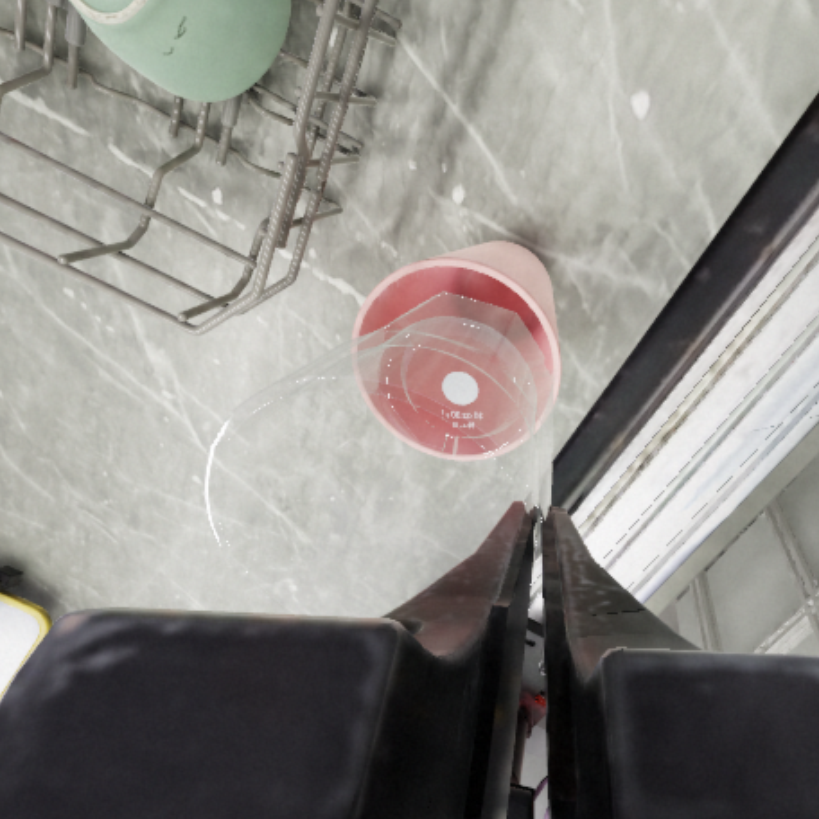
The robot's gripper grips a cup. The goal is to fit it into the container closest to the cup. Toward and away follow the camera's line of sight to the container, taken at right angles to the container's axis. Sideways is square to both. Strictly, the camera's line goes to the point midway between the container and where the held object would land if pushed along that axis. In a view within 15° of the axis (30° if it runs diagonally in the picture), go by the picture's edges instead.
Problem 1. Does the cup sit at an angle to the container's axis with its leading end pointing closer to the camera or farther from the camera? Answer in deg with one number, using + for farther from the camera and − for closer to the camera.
-4
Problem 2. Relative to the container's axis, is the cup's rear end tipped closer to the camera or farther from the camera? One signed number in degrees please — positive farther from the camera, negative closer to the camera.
4
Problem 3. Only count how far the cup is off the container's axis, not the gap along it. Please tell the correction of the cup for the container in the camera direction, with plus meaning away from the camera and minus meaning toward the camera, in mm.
+11.8 mm
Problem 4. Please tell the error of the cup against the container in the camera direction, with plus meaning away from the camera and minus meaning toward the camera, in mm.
-11.8 mm
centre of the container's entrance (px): (454, 368)
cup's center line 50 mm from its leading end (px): (423, 452)
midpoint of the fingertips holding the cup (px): (539, 500)
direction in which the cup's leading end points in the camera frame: [0.13, -0.51, 0.85]
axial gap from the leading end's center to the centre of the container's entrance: 31.5 mm
